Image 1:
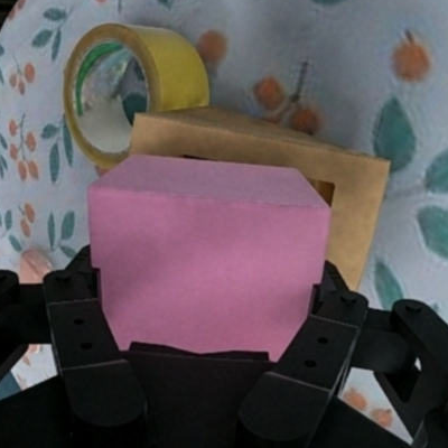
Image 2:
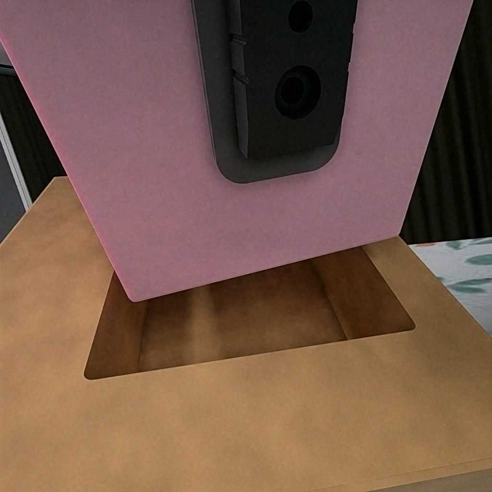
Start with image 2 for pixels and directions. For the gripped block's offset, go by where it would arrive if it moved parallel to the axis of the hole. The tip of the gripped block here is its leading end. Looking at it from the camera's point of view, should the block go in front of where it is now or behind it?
front
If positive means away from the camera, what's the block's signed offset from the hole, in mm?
+17 mm
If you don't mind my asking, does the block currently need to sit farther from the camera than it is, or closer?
closer
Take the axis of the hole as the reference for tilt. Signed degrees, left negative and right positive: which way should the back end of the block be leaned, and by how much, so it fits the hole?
+5°
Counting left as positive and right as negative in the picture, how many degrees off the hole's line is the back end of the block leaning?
5°
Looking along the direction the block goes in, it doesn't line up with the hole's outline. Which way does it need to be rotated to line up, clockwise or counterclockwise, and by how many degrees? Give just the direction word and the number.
clockwise 6
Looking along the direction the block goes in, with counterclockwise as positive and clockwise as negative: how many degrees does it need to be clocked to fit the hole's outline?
-6°
